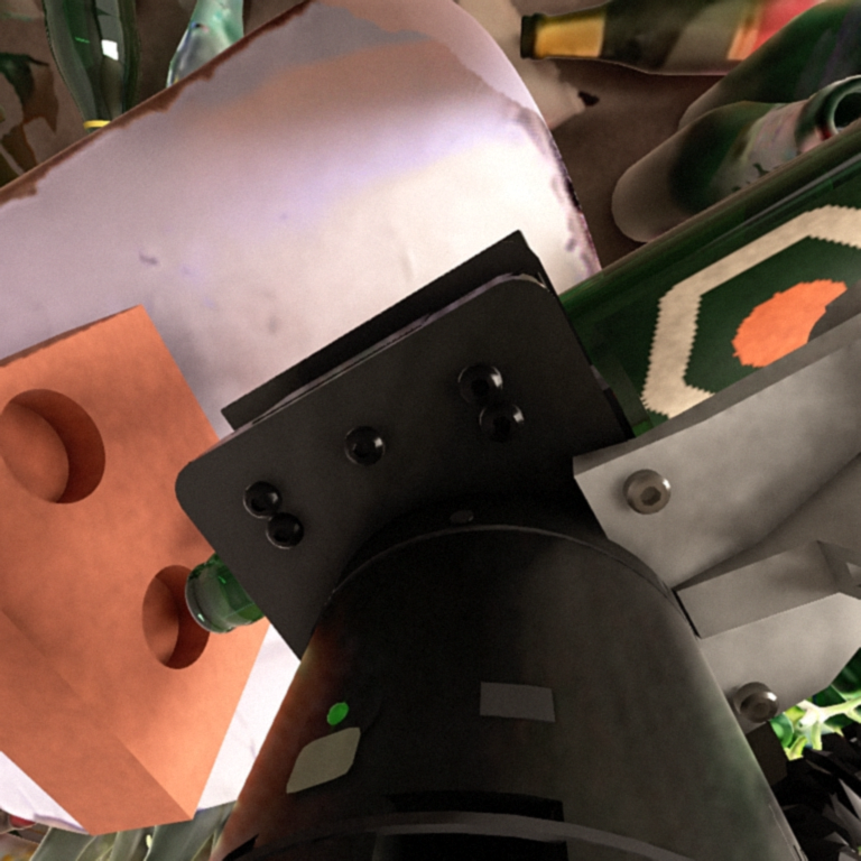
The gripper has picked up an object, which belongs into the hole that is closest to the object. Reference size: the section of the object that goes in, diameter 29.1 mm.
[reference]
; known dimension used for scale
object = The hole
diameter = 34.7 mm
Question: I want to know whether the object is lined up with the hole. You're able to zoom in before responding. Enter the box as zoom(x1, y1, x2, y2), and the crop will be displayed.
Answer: zoom(110, 520, 310, 720)
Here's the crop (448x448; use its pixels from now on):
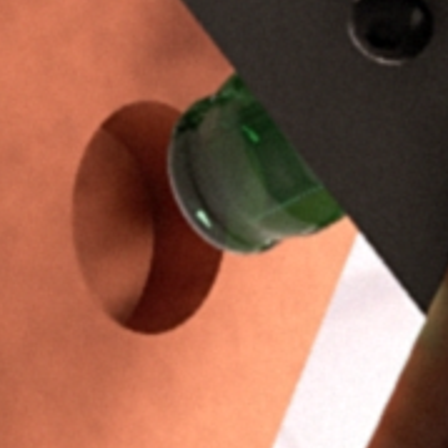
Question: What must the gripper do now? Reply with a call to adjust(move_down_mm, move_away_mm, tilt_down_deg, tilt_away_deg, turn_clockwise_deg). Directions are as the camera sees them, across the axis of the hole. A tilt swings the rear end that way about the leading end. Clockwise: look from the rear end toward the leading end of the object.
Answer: adjust(2.5, -9.7, 13, 1, 0)
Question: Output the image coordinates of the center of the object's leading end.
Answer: (223, 180)
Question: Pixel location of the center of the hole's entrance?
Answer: (155, 213)
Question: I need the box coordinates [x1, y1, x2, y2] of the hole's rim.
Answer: [71, 101, 226, 334]
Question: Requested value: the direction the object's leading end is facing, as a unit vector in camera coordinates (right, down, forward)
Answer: [-0.86, 0.48, 0.14]
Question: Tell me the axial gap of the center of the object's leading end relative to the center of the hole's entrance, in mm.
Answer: 5.5 mm
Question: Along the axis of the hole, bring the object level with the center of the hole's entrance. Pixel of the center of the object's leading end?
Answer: (193, 187)
